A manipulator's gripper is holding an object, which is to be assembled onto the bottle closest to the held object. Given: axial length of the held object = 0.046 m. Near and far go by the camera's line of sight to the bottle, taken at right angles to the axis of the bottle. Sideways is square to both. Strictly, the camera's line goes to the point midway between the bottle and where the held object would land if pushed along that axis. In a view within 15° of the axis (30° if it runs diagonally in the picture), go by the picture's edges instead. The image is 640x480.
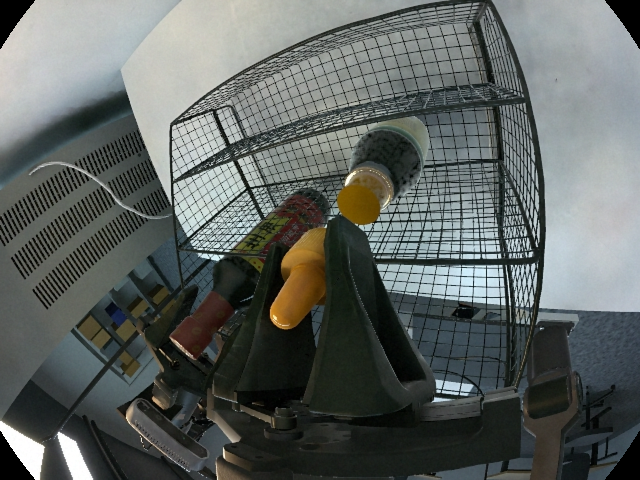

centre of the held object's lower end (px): (327, 256)
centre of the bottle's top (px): (358, 205)
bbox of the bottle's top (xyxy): [336, 184, 380, 225]
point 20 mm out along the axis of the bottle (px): (344, 225)
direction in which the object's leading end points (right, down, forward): [0.39, -0.46, 0.80]
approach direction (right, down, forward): [0.44, -0.58, 0.69]
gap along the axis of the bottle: 34.1 mm
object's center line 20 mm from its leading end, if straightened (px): (308, 285)
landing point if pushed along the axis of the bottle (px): (352, 219)
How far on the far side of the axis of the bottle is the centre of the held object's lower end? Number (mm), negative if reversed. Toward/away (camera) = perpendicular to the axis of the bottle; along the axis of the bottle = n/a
10.2
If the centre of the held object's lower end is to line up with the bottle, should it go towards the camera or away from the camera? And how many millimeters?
10.2 mm towards
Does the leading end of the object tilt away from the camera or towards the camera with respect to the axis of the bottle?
away
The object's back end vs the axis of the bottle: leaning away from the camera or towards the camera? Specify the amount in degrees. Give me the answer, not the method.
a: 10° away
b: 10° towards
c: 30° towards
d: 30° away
b
